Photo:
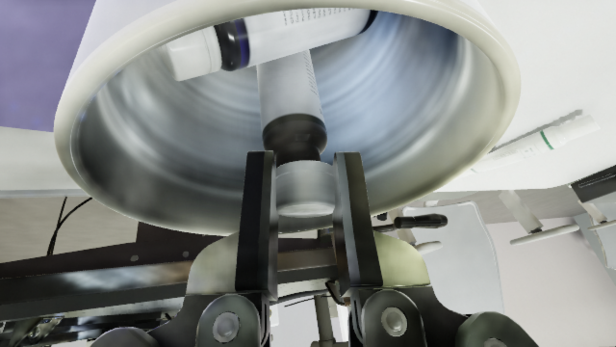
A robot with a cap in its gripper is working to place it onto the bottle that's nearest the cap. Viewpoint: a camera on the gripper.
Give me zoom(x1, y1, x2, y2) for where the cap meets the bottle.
zoom(270, 130, 370, 230)
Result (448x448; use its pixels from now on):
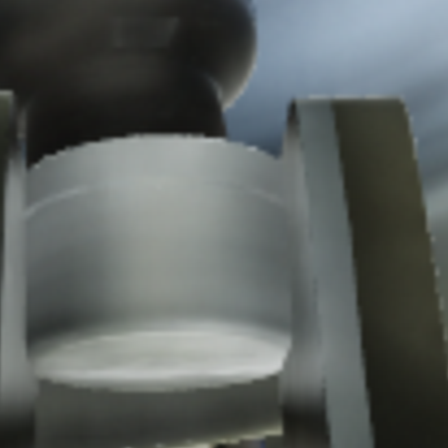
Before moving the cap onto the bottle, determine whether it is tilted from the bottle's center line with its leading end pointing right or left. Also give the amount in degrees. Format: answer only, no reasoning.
Right, 7 degrees
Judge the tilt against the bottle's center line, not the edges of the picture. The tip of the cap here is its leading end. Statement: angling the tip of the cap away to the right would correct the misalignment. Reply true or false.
false
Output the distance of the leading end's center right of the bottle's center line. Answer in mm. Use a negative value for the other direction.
1.8
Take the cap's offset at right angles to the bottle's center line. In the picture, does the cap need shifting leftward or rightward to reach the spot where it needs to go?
It needs shifting leftward.
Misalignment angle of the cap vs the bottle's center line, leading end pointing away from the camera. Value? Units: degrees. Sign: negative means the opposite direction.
-5
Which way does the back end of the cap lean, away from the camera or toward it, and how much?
Away from the camera, 5 degrees.
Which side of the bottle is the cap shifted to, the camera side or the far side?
The camera side, 1.7 mm.
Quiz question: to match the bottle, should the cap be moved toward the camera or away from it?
Away from it
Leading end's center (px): (156, 190)
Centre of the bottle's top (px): (129, 164)
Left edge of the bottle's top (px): (27, 179)
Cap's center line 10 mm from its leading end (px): (160, 316)
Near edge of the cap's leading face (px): (147, 133)
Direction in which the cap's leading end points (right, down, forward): [-0.03, -0.93, 0.36]
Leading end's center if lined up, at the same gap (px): (135, 203)
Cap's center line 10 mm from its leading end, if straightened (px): (175, 311)
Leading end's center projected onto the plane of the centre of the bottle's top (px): (150, 150)
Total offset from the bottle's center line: 2.5 mm
